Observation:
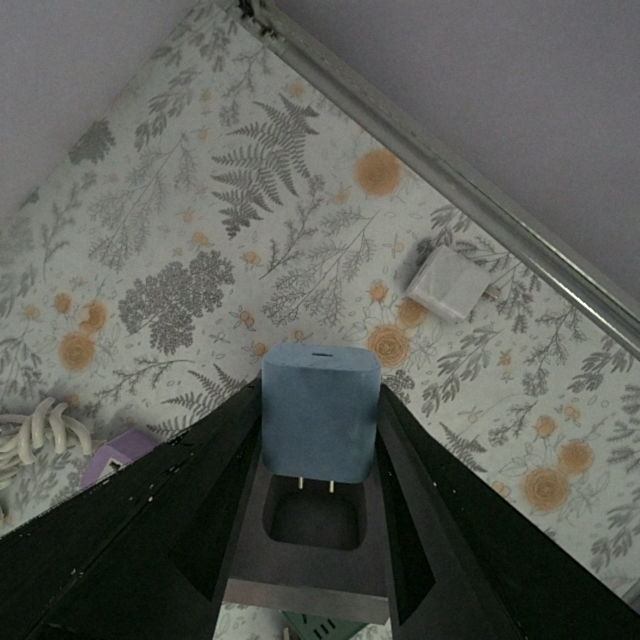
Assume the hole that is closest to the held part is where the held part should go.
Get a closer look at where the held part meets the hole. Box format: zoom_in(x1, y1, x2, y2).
zoom_in(190, 280, 510, 600)
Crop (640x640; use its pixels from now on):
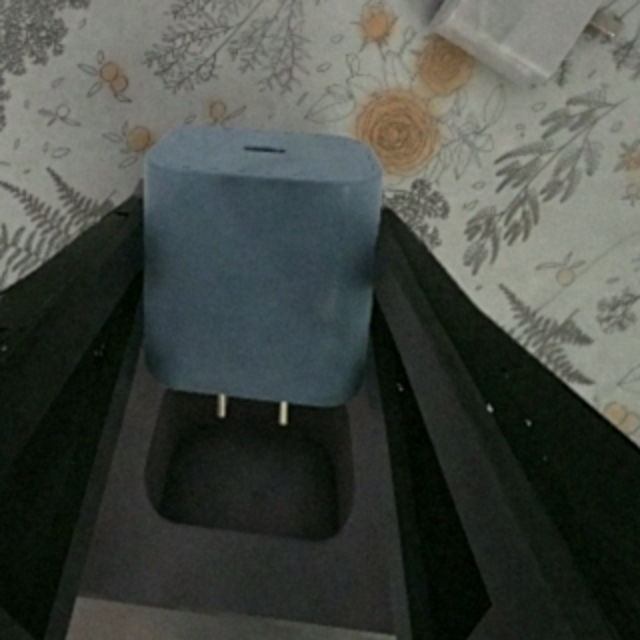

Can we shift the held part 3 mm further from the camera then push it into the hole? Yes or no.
No. Tilt the held part's back end 18.1 degrees nearer to the camera, pivoting on its leading end. Then make that move, and guide it straight in.
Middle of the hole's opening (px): [251, 440]
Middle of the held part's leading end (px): [252, 410]
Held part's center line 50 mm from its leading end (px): [263, 186]
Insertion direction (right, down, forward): [-0.03, 0.88, 0.47]
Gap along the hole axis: 19 mm
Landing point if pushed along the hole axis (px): [251, 454]
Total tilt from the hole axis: 18.1 degrees
